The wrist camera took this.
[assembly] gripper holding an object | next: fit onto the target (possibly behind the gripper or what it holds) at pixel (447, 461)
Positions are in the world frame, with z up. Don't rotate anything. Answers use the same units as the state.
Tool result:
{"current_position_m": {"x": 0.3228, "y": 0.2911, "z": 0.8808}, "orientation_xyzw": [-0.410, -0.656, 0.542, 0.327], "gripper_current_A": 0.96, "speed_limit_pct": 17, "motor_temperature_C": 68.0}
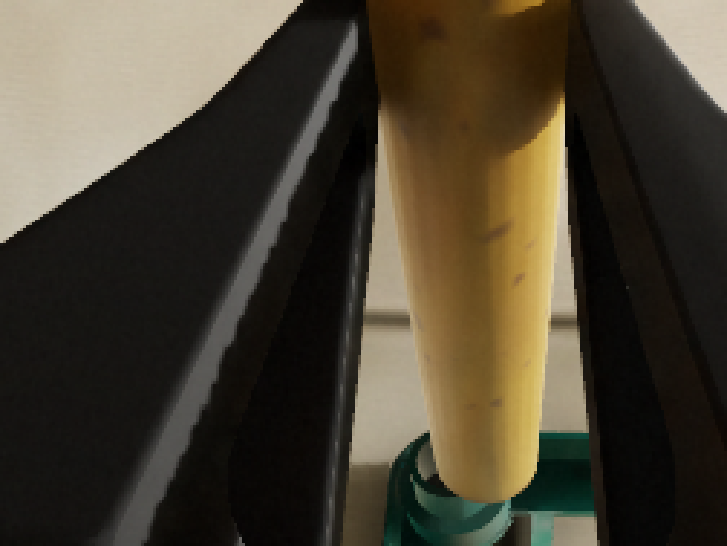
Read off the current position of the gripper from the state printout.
{"x": 0.3228, "y": 0.2911, "z": 0.8808}

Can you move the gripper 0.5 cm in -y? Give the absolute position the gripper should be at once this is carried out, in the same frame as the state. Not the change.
{"x": 0.3228, "y": 0.2861, "z": 0.8808}
